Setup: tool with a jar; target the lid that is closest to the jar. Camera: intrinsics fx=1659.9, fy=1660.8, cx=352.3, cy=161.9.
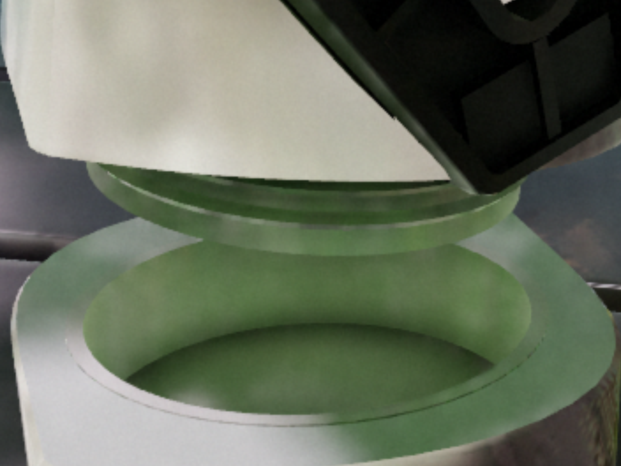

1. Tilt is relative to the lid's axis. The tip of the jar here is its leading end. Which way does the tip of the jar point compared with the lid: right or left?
Left

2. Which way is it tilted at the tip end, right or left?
left

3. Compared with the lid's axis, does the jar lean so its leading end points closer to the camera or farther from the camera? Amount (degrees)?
1 degree farther

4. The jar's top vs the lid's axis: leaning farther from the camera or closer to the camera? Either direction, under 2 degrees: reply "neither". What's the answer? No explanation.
neither

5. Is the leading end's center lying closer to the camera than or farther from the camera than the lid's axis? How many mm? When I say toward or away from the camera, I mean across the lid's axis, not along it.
0 mm
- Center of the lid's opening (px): x=307, y=306
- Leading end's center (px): x=304, y=168
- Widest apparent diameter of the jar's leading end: 434 px
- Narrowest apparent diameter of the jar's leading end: 155 px
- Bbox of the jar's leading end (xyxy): [87, 98, 518, 255]
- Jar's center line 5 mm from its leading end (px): x=308, y=110
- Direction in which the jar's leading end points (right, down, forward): [-0.08, 0.93, 0.35]
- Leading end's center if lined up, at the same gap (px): x=301, y=166
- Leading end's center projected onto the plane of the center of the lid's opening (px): x=310, y=307
